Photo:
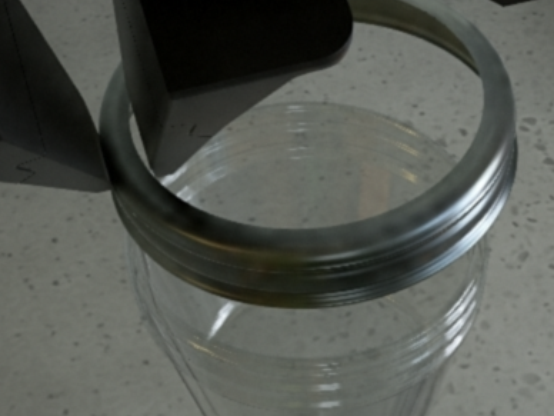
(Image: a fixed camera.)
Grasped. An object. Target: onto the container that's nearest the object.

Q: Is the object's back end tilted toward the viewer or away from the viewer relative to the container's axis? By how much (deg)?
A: 1.0 degrees toward

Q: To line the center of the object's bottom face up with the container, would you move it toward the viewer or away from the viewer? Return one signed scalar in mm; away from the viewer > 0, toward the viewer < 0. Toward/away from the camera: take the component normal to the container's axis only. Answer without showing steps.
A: -7.9

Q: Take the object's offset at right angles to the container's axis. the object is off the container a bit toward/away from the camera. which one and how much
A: away, 7.9 mm

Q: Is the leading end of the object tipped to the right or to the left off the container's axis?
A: Right

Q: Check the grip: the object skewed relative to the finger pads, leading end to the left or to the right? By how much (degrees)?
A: 0.0 degrees
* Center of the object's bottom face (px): [316, 148]
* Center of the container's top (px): [310, 218]
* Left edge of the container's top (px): [123, 223]
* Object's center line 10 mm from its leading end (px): [311, 114]
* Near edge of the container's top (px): [317, 365]
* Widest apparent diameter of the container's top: 364 px
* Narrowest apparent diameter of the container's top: 266 px
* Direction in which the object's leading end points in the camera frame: [-0.02, 0.53, 0.85]

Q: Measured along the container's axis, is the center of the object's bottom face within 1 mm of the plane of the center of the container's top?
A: No
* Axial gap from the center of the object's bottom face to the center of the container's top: 13.8 mm
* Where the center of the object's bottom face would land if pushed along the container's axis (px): [318, 193]
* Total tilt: 4.3 degrees
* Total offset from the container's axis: 8.2 mm
